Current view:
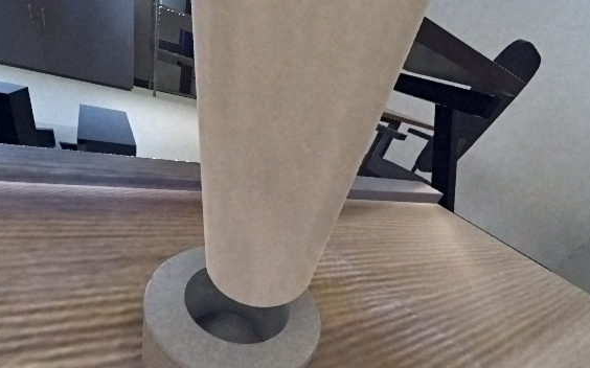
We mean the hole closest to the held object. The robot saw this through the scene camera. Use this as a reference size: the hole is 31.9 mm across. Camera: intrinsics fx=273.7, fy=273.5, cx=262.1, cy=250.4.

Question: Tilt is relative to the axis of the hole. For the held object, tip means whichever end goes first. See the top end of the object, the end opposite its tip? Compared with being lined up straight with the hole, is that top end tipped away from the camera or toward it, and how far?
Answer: Toward the camera, 14 degrees.
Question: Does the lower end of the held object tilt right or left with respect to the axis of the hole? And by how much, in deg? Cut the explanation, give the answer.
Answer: 6° right
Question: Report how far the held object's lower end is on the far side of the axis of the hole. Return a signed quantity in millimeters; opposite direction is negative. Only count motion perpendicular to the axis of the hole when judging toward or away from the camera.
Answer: 3.1
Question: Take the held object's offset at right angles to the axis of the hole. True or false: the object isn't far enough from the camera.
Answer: False
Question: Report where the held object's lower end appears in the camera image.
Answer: (260, 260)
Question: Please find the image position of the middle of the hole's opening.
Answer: (239, 297)
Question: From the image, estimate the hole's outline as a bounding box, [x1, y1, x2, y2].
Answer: [184, 262, 289, 343]
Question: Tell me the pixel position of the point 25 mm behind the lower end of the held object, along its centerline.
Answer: (273, 186)
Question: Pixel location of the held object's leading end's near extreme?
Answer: (247, 305)
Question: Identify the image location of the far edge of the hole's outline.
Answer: (250, 266)
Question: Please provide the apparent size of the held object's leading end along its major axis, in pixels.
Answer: 107
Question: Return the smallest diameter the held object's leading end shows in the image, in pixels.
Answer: 82
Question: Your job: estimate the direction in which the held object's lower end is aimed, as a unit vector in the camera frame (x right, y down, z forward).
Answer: [-0.12, 0.66, 0.74]
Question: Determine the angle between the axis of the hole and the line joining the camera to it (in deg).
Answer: 45
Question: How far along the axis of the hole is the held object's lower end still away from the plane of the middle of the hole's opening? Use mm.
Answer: 13.3 mm
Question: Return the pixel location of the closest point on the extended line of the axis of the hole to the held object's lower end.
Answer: (250, 263)
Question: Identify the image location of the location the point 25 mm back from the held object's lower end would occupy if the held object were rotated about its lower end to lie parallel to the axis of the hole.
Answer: (288, 177)
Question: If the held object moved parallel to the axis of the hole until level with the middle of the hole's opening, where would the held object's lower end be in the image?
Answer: (249, 293)
